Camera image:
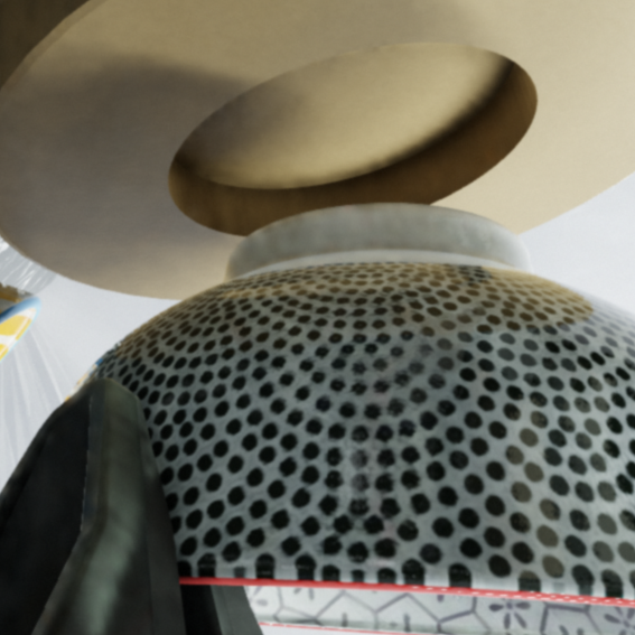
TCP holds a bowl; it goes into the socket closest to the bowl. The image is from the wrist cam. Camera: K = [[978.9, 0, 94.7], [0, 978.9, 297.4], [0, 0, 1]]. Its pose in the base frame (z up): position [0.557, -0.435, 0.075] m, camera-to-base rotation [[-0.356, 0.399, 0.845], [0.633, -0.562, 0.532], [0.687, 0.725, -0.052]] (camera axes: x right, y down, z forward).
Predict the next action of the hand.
Tilt the bowl's rear end 11 degrees to the right, pivoting on its leading end. Then slide it straight in.

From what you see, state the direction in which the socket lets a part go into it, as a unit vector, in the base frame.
[0.00, 0.65, -0.76]

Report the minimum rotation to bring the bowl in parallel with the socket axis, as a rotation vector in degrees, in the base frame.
[-9, -5, -4]

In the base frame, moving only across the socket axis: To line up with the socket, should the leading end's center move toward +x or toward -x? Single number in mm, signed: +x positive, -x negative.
0

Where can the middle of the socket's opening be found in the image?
(346, 156)

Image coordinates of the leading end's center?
(371, 262)

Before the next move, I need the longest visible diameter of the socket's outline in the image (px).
380

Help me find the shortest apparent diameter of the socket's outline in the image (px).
173

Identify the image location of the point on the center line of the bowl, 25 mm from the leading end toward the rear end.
(375, 406)

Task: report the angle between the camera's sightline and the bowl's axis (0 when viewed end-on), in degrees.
68

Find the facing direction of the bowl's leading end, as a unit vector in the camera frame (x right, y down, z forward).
[0.07, -0.94, 0.34]

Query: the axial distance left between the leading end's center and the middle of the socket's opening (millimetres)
21

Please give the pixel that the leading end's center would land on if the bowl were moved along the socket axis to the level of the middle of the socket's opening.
(345, 157)
